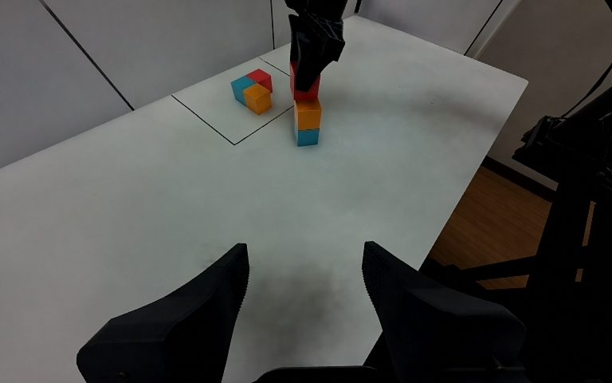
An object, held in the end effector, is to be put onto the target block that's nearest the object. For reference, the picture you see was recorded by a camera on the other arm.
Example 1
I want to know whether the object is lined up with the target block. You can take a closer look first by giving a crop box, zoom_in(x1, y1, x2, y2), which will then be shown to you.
zoom_in(250, 50, 350, 150)
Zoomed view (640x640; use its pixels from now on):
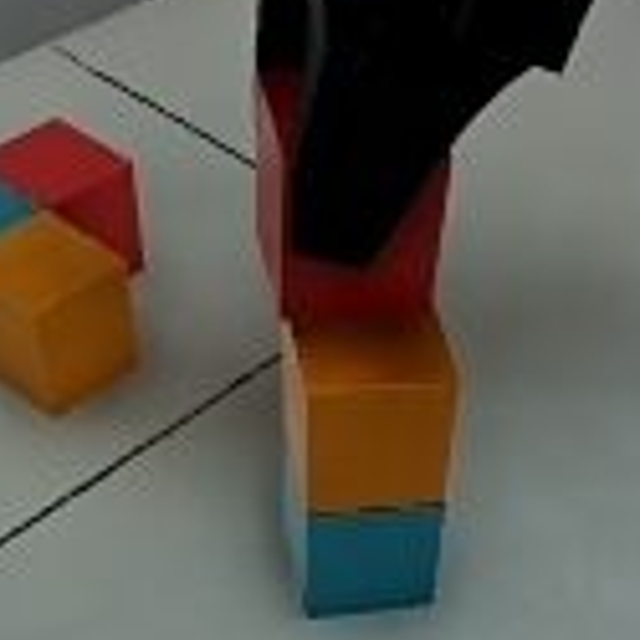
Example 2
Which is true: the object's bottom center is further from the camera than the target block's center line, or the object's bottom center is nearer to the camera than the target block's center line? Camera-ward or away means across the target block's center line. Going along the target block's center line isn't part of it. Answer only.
further
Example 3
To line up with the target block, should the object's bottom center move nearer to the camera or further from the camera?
nearer
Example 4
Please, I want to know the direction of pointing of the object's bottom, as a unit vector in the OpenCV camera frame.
[-0.09, 0.52, 0.85]
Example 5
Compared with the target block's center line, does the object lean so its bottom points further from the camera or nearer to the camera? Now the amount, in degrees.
2° nearer
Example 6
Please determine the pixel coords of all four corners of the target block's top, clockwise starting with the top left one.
[281, 294], [428, 283], [461, 380], [305, 393]
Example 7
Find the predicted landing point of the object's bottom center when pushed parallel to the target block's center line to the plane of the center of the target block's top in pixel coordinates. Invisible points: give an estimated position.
[340, 286]
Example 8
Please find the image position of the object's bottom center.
[341, 273]
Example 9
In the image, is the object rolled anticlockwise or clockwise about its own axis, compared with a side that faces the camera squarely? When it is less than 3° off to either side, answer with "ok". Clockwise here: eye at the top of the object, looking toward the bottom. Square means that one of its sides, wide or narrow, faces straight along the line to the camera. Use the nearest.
anticlockwise
